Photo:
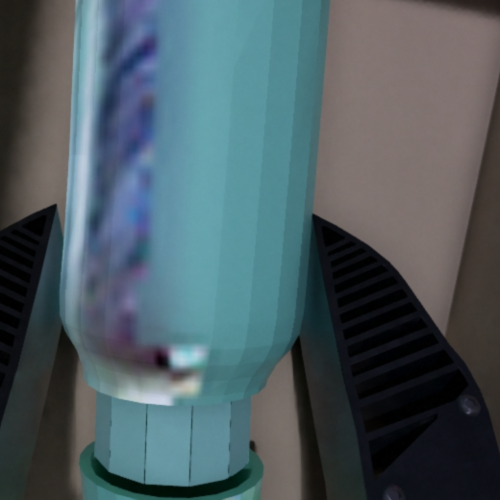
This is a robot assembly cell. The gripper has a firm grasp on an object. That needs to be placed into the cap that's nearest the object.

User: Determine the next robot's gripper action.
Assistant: Move the object 2 mm towards the camera. Then guide it straight in.
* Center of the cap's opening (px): [171, 460]
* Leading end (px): [172, 451]
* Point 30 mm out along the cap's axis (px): [178, 325]
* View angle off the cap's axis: 67.3°
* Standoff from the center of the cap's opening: 1 mm
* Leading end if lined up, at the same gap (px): [171, 454]
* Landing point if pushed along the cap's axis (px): [172, 457]
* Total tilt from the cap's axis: 0.7°
